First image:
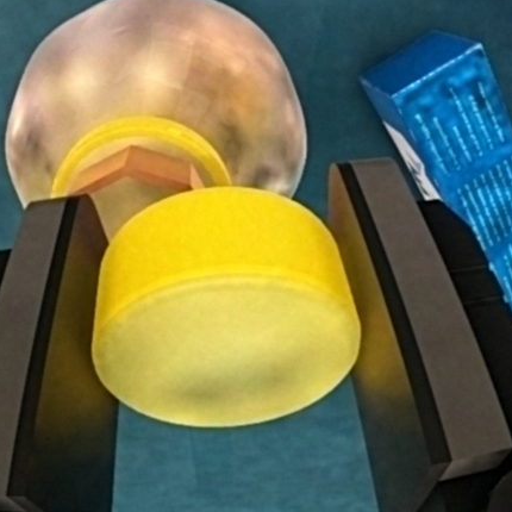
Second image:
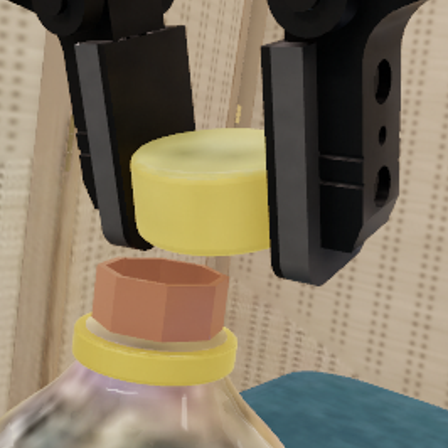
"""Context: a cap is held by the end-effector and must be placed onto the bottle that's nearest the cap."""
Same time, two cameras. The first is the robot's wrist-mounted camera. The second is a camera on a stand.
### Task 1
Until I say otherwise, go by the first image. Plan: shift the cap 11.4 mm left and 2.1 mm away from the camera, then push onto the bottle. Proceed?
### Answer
Not yet. Tilt the cap's rear end 2.3° left and 16.5° towards the camera, pivoting on its leading end. Then make that move, and push it straight on.
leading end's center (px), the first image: x=220, y=275
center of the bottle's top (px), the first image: x=135, y=246
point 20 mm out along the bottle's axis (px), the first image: x=120, y=331
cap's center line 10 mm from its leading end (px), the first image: x=226, y=342
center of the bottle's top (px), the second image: x=163, y=270
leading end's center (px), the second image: x=222, y=224
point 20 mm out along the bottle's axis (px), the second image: x=176, y=161
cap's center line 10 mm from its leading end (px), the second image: x=219, y=169
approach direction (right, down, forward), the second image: [-0.12, 0.99, 0.11]
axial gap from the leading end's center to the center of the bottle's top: 10.6 mm
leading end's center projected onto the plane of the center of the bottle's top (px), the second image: x=215, y=284
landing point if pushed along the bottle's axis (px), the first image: x=216, y=237
